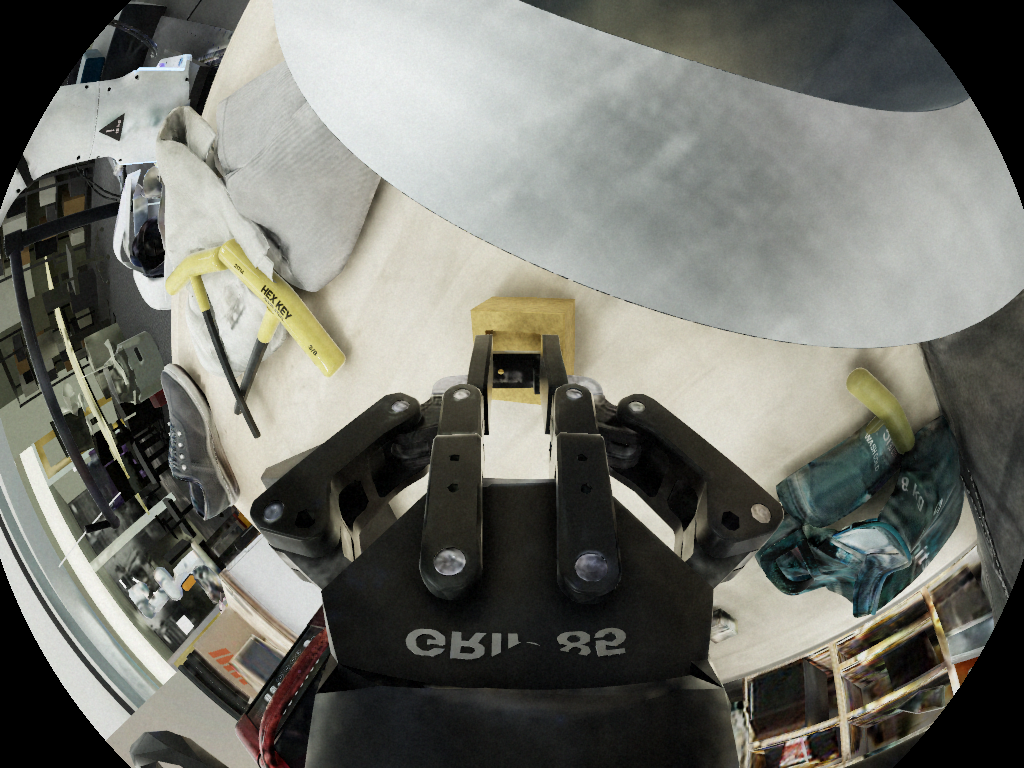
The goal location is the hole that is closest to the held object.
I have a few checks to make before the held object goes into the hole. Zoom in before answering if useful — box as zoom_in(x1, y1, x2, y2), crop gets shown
zoom_in(460, 300, 590, 430)
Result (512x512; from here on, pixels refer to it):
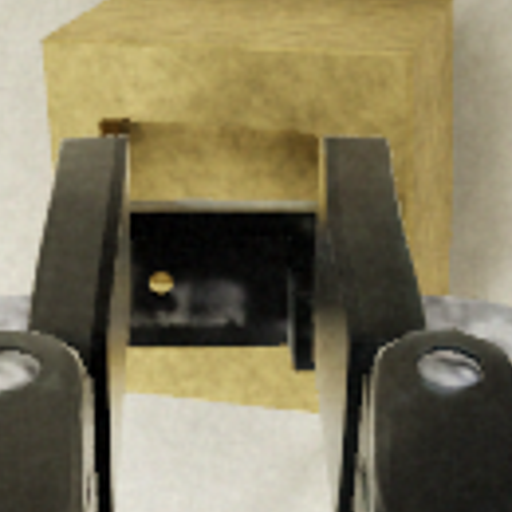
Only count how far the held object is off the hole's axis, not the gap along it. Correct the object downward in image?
No
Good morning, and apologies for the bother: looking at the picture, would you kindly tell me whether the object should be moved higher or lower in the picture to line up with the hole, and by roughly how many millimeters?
Higher, by 2.1 mm
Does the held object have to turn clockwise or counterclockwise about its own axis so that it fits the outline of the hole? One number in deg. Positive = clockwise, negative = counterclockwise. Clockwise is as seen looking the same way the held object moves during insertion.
-2
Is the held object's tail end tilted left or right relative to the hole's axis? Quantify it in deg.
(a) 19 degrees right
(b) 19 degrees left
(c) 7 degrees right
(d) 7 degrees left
a
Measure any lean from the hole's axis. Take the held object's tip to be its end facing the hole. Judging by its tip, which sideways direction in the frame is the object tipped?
Left
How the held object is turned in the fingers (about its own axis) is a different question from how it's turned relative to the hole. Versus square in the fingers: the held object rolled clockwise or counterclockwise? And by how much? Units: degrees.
counterclockwise, 2 degrees
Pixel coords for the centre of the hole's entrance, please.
[210, 208]
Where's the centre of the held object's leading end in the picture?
[219, 271]
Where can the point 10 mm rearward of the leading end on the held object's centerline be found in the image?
[221, 307]
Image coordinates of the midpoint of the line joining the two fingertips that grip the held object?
[221, 213]
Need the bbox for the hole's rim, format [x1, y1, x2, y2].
[98, 118, 322, 299]
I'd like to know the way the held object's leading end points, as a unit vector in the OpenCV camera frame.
[-0.01, -0.40, 0.92]
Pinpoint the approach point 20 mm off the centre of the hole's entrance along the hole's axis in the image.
[151, 275]
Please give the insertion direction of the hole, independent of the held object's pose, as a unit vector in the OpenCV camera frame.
[0.31, -0.42, 0.85]
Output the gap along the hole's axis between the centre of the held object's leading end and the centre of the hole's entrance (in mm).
12.3 mm
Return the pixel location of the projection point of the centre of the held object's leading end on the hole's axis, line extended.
[175, 248]
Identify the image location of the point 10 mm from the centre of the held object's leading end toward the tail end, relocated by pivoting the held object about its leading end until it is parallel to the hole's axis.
[190, 309]
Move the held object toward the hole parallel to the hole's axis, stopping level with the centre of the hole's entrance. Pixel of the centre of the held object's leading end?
[252, 230]
